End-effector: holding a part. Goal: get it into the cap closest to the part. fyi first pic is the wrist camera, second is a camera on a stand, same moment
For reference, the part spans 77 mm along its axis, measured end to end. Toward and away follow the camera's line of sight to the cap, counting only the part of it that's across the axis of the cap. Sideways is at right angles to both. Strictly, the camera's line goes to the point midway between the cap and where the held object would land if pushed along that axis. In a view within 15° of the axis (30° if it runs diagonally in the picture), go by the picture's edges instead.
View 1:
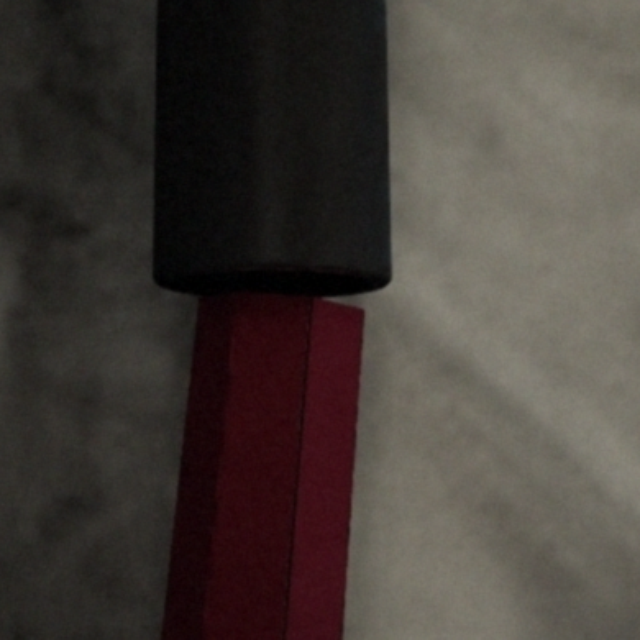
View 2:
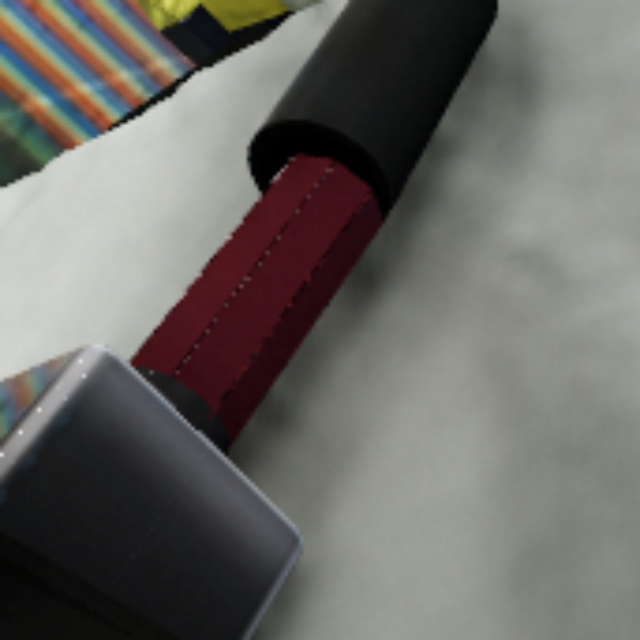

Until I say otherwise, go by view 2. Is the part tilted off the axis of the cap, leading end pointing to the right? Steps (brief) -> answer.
Leading end at [330, 198]
30 mm back along its center line: [156, 432]
If it were straight, that would be at [186, 436]
The difference has a component of 27.9 px to the left
At about 11.14 px/mm, that's 27.9 / 11.14 = 2.5 mm
Its back end leans asin(2.5 / 30) = 5° that way, so its leading end points to the right
=> yes
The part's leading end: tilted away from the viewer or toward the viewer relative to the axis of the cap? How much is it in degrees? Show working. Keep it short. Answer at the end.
Leading end at [330, 198]
30 mm back along its center line: [156, 432]
If it were straight, that would be at [186, 436]
The difference has a component of 12.9 px away from the viewer
At about 6.05 px/mm, that's 12.9 / 6.05 = 2.1 mm
Its back end leans asin(2.1 / 30) = 4° that way, so its leading end points toward the viewer
=> 4° toward
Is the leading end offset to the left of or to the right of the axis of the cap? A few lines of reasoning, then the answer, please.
Leading end at [330, 198], cap at [318, 180]
Gap along the axis ≈ 1.5 mm
Pushed straight in, it lands at [336, 188]
Its miss has a component of 19.7 px to the right
Scale that way ≈ 9.28 px/mm
Offset = 19.7 / 9.28 = 2.1 mm
=> right
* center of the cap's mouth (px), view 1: [274, 285]
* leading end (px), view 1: [285, 309]
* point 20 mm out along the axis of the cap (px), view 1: [274, 572]
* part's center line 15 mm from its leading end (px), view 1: [266, 516]
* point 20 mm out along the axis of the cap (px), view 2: [228, 325]
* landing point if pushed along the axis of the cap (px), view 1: [285, 289]
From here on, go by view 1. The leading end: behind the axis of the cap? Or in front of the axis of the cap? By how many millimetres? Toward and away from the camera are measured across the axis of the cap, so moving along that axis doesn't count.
2.0 mm behind
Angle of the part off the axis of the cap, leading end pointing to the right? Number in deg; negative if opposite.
5
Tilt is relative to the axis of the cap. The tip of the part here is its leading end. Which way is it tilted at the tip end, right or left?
right
